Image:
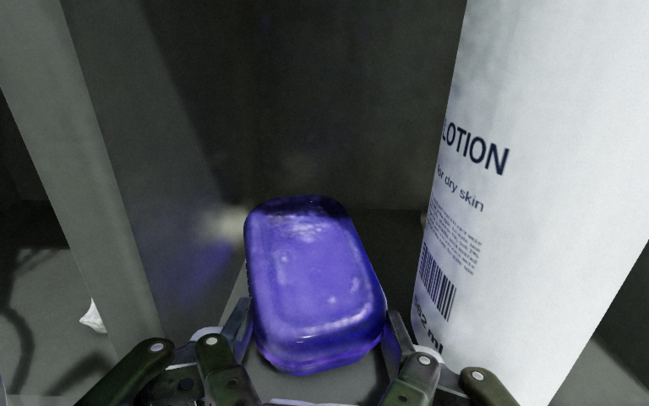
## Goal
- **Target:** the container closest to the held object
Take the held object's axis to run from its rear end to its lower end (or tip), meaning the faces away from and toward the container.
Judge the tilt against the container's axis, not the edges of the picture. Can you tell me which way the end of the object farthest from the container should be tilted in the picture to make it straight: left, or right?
Left
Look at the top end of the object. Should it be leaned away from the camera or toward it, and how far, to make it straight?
Away from the camera, 15 degrees
